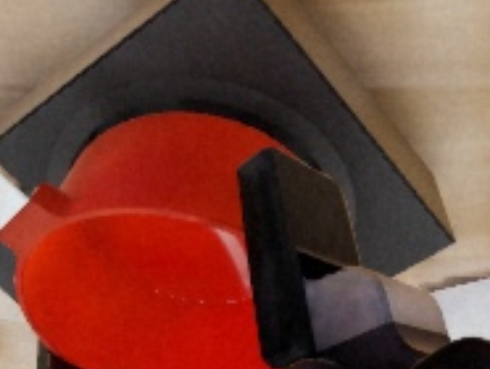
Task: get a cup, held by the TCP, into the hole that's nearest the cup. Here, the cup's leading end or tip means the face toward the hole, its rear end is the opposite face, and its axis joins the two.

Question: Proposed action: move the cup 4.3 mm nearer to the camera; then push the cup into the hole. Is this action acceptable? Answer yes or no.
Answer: No. That move goes the wrong way. Swing the cup's rear end 3° nearer to the camera, pivoting on its leading end. Shift the cup 4.3 mm further from the camera. Then guide it straight in.
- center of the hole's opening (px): [196, 218]
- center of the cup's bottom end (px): [196, 218]
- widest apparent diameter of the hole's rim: 270 px
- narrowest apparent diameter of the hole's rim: 205 px
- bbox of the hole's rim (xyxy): [65, 99, 333, 308]
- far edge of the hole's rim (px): [177, 305]
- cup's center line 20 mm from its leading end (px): [180, 281]
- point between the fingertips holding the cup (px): [170, 234]
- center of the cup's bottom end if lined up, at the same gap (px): [193, 231]
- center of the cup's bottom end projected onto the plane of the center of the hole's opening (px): [199, 204]
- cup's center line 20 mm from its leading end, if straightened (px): [183, 278]
